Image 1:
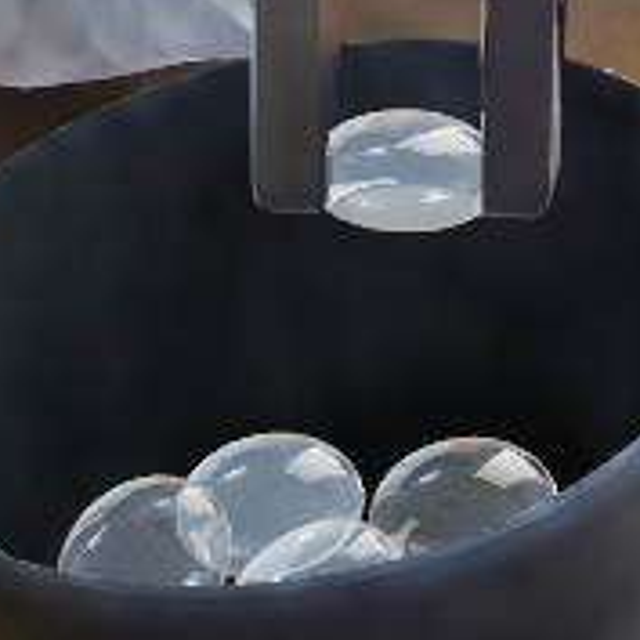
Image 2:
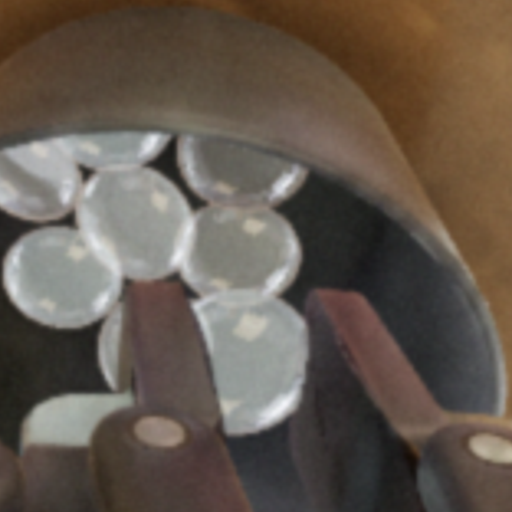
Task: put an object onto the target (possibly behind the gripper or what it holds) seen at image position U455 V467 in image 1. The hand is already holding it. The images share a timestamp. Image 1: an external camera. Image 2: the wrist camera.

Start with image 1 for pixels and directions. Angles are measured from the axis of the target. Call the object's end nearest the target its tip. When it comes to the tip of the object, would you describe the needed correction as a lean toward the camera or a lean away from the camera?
Away
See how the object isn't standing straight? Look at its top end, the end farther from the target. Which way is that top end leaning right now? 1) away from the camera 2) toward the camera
1
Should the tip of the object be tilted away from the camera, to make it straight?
Yes
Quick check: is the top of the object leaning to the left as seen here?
No.
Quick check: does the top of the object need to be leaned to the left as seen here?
Yes.
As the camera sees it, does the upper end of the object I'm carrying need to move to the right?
No
